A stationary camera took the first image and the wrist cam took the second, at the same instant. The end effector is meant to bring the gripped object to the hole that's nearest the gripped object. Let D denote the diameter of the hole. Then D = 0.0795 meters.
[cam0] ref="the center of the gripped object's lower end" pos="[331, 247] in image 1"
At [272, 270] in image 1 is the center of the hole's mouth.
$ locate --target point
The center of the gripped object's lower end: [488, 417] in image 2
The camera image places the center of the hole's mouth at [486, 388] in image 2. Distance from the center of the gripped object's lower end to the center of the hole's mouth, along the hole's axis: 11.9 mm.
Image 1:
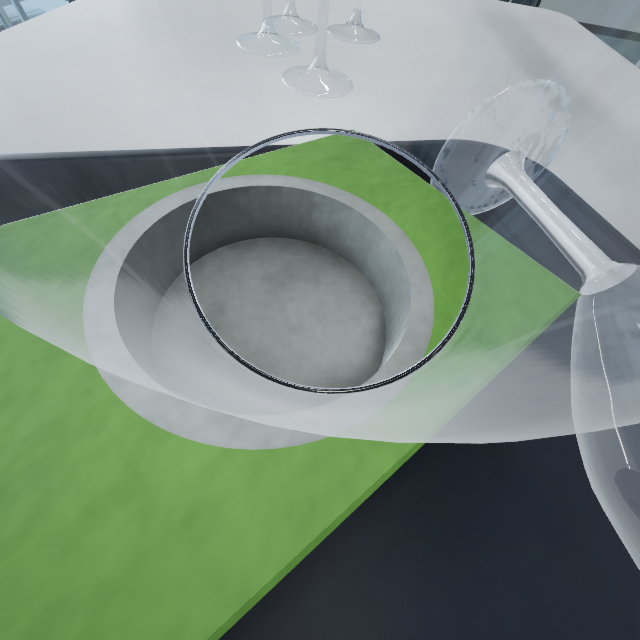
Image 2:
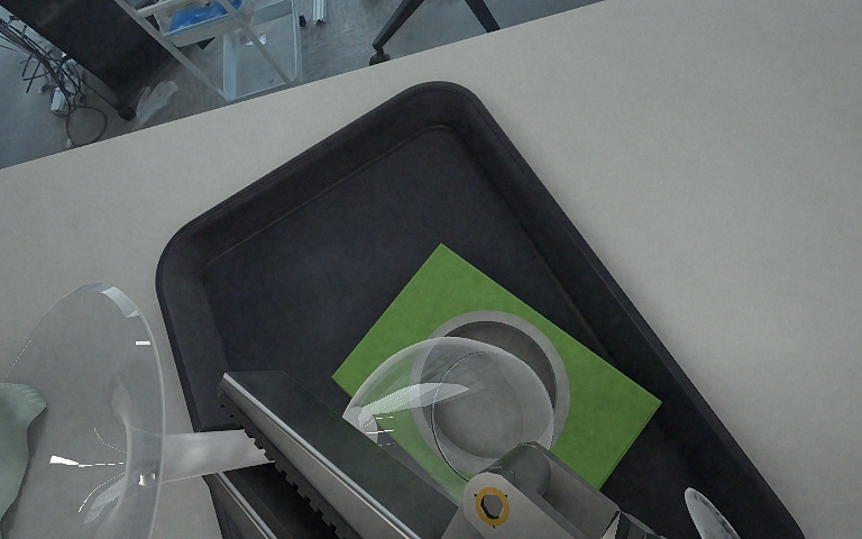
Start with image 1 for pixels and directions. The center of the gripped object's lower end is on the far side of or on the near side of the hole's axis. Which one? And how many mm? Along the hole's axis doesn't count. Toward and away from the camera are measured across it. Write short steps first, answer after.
Leading end at [331, 247], hole at [272, 270]
Gap along the axis ≈ 11.9 mm
Pushed straight in, it lands at [326, 278]
Its miss has a component of 3.6 px to the near side
Scale that way ≈ 2.7 px/mm
Offset = 3.6 / 2.7 = 1.3 mm
=> 1.3 mm to the near side
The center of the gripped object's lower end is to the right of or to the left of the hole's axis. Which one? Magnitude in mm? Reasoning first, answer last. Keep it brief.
Leading end at [331, 247], hole at [272, 270]
Gap along the axis ≈ 11.9 mm
Pushed straight in, it lands at [326, 278]
Its miss has a component of 54.5 px right
Scale that way ≈ 3.55 px/mm
Offset = 54.5 / 3.55 = 15.4 mm
=> 15.4 mm right
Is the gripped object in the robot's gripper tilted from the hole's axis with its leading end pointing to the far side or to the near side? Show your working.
If it were straight, the gripped object would be seen about 47° from end-on
It's seen about 29° from end-on
Its back end leans 47 - 29 = 18° to the near side, so its leading end points to the far side
=> Far side
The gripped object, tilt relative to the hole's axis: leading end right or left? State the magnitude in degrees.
2° right
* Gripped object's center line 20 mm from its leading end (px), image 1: [341, 192]
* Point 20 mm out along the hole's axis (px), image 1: [268, 210]
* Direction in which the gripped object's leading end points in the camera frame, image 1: [-0.05, 0.25, 0.97]
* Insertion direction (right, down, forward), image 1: [-0.10, 0.53, 0.84]
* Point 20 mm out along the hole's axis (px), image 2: [482, 387]
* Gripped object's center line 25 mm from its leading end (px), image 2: [468, 419]
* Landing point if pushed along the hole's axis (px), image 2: [490, 416]
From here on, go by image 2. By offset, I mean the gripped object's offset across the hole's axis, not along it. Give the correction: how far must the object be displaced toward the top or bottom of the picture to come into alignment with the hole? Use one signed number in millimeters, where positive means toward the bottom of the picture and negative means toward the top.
-15.3 mm
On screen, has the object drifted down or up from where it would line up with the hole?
Down
